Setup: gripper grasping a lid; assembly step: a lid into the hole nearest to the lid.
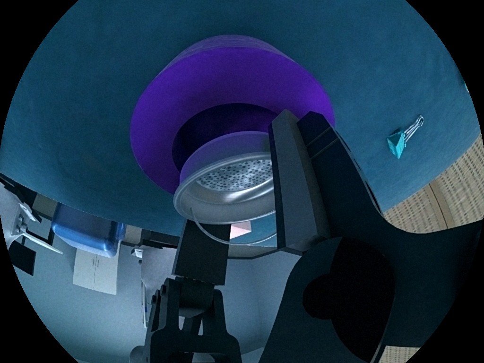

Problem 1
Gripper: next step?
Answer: Swing the lid's rear end 6 degrees to the left and 5 degrees toward the viewer, pivoting on its leading end. Shift the lid 1.3 mm to the left. Then push it straight in.
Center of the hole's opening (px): (235, 159)
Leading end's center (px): (239, 167)
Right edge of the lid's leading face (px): (287, 159)
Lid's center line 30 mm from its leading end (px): (255, 241)
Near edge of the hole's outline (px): (229, 103)
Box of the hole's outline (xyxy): [171, 103, 296, 192]
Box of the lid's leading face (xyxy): [186, 128, 288, 192]
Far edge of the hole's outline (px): (238, 191)
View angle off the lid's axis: 56 degrees
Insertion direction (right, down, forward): [-0.09, -0.82, 0.57]
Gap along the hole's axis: 5.3 mm
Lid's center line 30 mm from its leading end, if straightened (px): (247, 241)
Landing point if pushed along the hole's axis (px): (238, 158)
